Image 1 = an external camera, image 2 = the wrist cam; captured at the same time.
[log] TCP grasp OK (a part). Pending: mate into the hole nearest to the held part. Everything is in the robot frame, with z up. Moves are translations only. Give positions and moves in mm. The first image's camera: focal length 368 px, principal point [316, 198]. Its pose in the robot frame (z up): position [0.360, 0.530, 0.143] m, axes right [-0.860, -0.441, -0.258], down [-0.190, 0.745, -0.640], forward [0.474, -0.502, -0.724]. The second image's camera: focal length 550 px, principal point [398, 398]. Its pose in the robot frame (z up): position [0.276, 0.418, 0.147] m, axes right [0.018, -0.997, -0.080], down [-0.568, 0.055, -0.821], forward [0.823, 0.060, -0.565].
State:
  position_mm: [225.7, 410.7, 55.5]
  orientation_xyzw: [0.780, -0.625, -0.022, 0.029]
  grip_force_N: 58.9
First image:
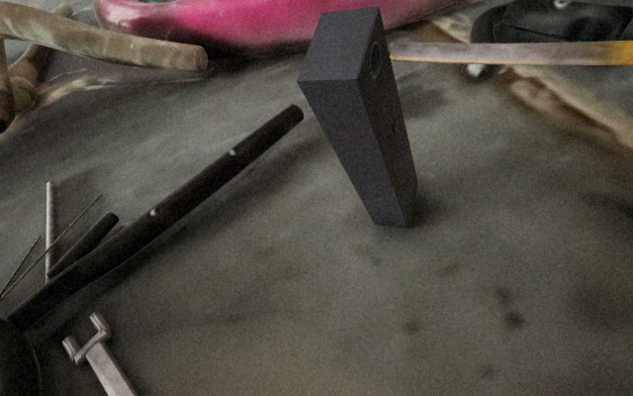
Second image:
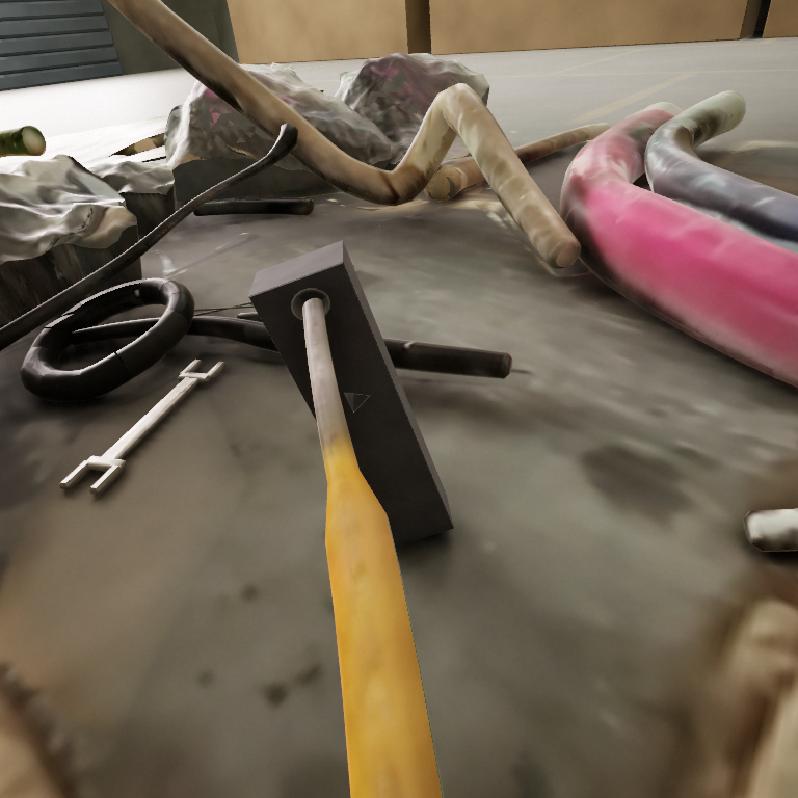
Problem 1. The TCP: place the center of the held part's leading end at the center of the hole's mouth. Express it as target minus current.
[3.6, 1.3, -1.8]
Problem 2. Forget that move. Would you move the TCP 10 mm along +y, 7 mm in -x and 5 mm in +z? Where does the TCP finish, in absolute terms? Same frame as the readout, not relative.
[218.7, 420.7, 60.5]
